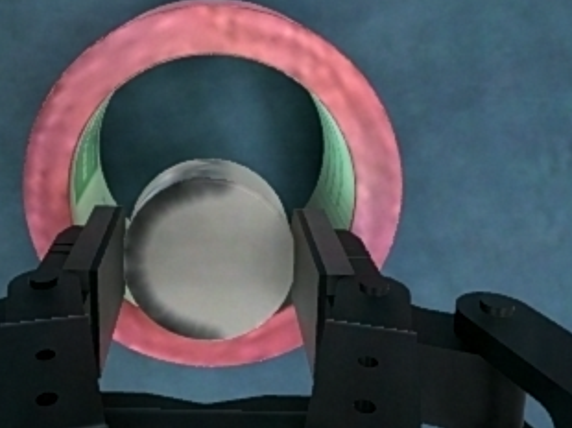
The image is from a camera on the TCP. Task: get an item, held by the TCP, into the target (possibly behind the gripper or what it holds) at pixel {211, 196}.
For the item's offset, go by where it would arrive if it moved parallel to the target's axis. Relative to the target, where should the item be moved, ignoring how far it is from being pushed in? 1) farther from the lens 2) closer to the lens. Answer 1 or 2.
2
